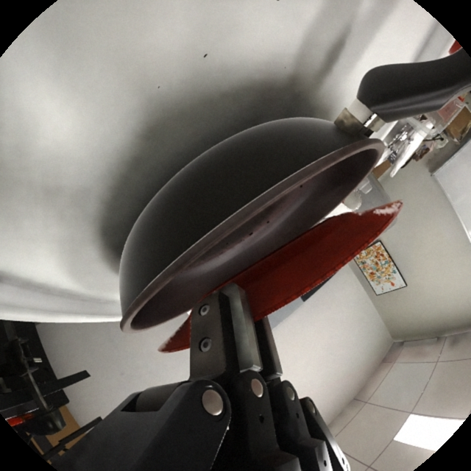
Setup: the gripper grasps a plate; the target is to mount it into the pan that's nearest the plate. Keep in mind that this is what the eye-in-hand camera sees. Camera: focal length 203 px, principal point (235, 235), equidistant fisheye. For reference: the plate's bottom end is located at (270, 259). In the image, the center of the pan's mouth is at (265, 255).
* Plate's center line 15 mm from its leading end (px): (278, 272)
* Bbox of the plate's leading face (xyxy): [202, 214, 335, 298]
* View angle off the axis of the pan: 85.2°
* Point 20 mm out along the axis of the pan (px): (276, 270)
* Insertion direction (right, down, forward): [-0.55, -0.79, 0.25]
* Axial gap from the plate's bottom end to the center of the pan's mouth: 7.7 mm
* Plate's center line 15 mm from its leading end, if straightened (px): (279, 271)
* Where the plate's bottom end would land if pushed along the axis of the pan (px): (266, 253)
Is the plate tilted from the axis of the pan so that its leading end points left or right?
Right
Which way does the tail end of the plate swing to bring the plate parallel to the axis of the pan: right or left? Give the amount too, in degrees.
4.0° right
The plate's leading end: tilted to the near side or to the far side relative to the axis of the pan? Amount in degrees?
0.3° to the near side
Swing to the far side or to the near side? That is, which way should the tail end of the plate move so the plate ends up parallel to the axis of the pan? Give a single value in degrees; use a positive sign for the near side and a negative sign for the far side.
0.3
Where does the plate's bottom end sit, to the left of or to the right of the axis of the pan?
Right
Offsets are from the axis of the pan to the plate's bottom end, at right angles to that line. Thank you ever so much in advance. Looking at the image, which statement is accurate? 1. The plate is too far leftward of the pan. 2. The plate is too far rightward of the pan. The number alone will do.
2
